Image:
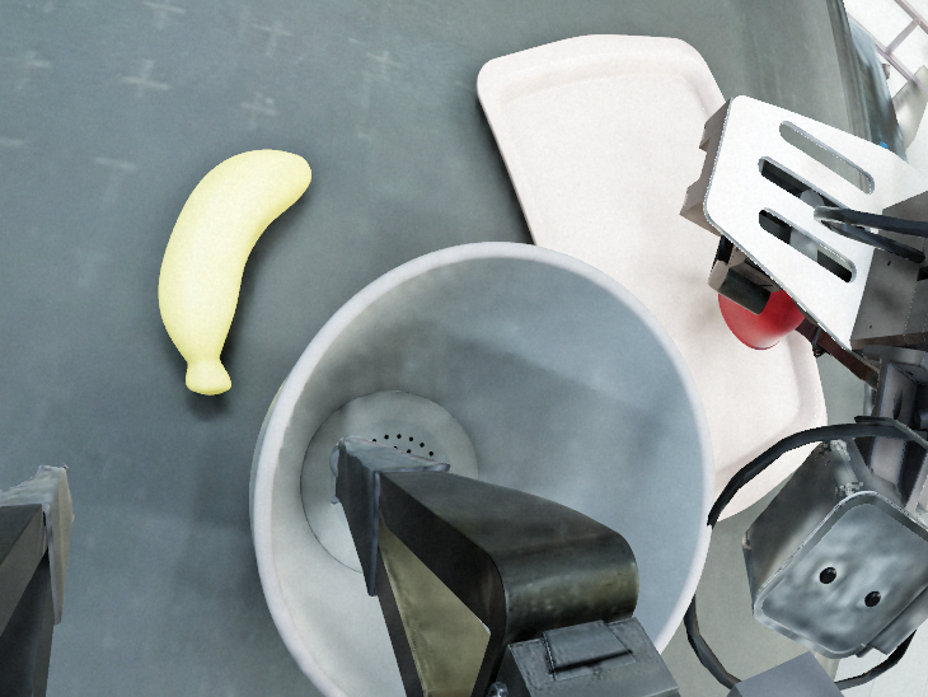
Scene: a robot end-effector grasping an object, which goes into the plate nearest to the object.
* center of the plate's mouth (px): (687, 260)
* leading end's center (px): (752, 303)
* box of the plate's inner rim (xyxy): [481, 46, 828, 537]
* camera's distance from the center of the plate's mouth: 34.0 cm
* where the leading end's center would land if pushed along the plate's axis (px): (735, 308)
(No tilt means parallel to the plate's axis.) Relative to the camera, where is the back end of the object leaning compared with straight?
Toward the camera
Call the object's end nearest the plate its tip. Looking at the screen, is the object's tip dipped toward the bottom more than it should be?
Yes
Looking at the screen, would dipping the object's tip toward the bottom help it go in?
No
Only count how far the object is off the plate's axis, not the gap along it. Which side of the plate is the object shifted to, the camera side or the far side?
The far side, 22.0 mm.
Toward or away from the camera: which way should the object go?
Toward the camera
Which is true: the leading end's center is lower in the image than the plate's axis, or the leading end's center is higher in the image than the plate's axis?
lower
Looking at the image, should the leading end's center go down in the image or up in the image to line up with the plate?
up
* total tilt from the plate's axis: 14°
